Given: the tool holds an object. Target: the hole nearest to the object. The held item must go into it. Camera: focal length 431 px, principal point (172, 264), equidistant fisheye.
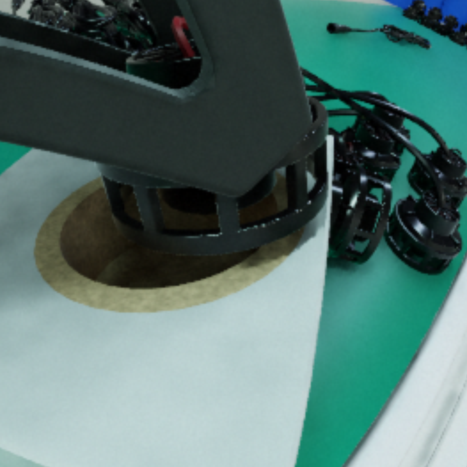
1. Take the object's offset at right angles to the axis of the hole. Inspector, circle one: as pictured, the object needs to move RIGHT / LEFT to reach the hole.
Left

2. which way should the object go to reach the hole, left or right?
left

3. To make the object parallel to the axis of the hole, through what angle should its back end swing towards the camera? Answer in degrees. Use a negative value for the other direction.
3

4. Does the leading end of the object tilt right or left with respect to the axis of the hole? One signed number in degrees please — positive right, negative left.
2

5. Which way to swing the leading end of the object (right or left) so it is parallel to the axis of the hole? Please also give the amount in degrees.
2° left

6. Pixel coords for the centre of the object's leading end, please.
(218, 191)

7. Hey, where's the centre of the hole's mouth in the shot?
(166, 213)

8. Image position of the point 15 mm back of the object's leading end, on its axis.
(205, 111)

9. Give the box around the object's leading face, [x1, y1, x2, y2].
[113, 149, 327, 256]

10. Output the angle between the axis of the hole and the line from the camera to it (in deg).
59

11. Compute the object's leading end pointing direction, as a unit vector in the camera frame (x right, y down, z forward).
[0.19, 0.79, 0.58]

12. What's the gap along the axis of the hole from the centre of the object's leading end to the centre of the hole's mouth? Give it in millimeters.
3.2 mm

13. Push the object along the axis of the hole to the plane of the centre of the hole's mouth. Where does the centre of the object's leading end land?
(220, 206)

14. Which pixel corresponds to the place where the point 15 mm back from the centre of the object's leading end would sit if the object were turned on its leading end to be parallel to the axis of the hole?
(209, 112)

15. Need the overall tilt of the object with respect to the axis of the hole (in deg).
3
